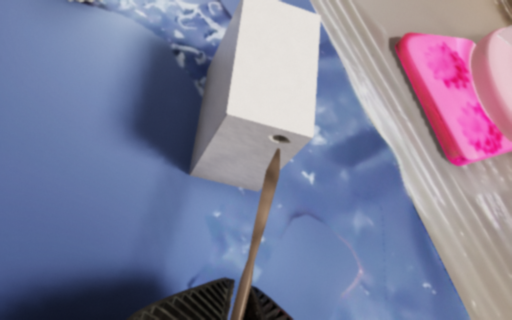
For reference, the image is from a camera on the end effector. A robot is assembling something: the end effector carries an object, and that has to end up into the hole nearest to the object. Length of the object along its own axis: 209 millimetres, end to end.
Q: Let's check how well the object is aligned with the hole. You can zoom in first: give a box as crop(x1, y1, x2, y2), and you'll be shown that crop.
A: crop(230, 120, 330, 220)
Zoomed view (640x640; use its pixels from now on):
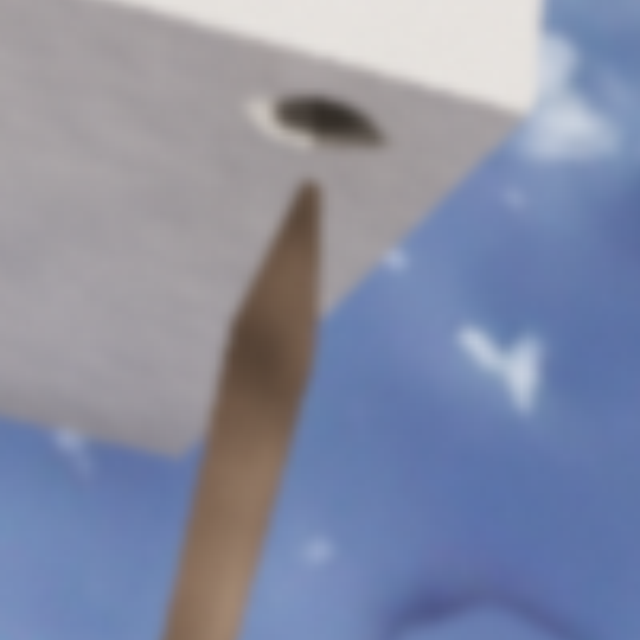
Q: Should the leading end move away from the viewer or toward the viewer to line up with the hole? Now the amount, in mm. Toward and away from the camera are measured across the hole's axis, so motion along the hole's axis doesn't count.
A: Toward, 2.8 mm
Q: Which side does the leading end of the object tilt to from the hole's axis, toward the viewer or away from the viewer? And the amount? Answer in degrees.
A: Away, 1°
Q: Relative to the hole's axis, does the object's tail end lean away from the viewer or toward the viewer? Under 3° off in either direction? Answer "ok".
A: ok
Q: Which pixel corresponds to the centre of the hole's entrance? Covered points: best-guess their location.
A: (316, 124)
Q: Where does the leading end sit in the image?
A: (312, 185)
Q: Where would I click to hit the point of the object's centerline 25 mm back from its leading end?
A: (216, 578)
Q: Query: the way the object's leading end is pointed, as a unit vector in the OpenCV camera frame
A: [0.23, -0.86, 0.46]
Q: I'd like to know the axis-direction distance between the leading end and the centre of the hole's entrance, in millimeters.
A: 2.5 mm
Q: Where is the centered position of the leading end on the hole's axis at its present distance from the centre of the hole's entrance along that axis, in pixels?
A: (313, 161)
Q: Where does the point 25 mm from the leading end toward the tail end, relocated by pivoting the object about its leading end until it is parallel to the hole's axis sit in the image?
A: (273, 591)
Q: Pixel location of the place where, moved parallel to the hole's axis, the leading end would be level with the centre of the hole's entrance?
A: (315, 147)
